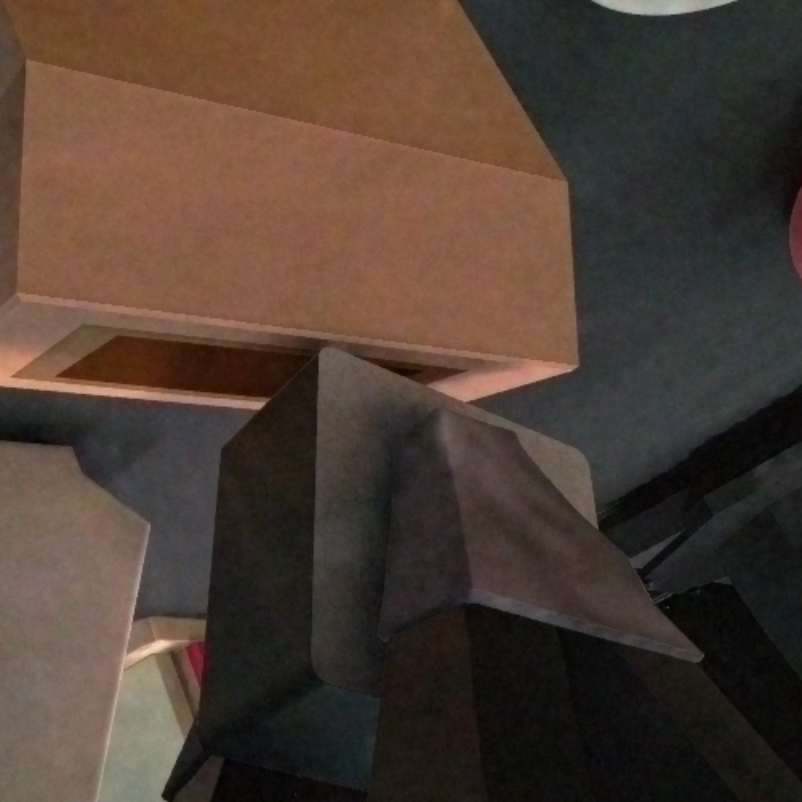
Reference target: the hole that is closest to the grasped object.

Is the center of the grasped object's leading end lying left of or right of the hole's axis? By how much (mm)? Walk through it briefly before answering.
Leading end at (405, 445), hole at (238, 374)
Gap along the axis ≈ 9.0 mm
Pushed straight in, it lands at (403, 369)
Its miss has a component of 164.4 px right
Scale that way ≈ 8.49 px/mm
Offset = 164.4 / 8.49 = 19.4 mm
=> 19.4 mm right
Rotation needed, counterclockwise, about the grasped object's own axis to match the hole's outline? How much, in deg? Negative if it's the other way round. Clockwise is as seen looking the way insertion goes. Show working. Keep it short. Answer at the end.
Across its leading end, its midline runs from (268, 392) to (527, 492)
Matched to the hole, that would run from (264, 396) to (532, 489)
So it's rolled about 3° clockwise
=> 3
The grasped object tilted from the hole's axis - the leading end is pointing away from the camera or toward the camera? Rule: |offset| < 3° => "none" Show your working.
If it were straight, the grasped object would be seen about 81° from end-on
It's seen about 56° from end-on
Its rear end leans 81 - 56 = 25° toward the camera, so its leading end points away from the camera
=> away
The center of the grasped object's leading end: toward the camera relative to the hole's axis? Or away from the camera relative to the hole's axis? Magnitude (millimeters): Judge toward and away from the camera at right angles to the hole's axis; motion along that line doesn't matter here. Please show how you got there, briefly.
Leading end at (405, 445), hole at (238, 374)
Gap along the axis ≈ 9.0 mm
Pushed straight in, it lands at (403, 369)
Its miss has a component of 2.9 px toward the camera
Scale that way ≈ 1.87 px/mm
Offset = 2.9 / 1.87 = 1.6 mm
=> 1.6 mm toward
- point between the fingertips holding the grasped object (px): (392, 547)
